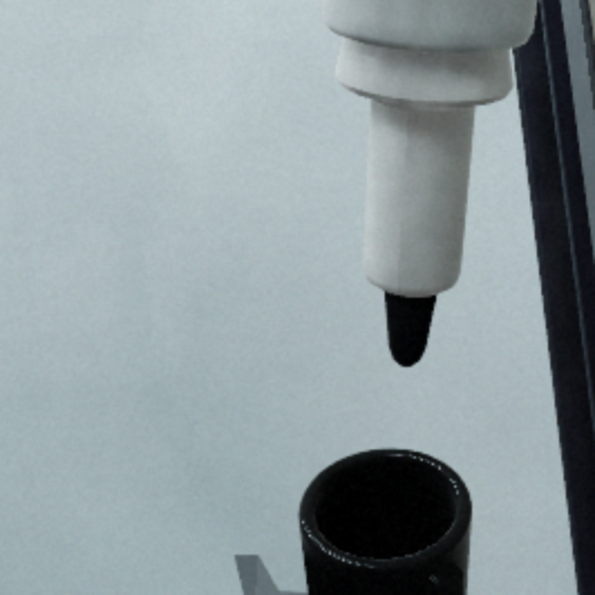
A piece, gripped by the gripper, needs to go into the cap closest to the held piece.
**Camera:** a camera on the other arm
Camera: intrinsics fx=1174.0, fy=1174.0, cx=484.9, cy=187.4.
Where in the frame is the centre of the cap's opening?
[385, 503]
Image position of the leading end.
[406, 365]
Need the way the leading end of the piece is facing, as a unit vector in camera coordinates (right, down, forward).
[-0.08, 0.94, 0.32]
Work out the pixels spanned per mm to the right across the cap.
12.2
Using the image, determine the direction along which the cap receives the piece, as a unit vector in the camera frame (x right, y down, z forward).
[-0.02, 0.88, 0.47]
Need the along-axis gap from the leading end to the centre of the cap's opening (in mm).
13.6 mm
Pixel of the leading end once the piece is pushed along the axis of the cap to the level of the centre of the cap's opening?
[407, 498]
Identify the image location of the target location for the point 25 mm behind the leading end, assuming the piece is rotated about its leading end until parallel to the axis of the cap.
[403, 65]
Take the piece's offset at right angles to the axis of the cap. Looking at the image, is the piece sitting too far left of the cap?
No
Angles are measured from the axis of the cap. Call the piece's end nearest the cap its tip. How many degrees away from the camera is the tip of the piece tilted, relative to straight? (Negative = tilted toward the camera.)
-9°
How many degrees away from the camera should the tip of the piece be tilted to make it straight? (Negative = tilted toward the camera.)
9°
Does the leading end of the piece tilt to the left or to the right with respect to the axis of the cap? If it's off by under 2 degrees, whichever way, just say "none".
left
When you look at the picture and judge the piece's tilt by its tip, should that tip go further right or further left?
The tip should go further right.
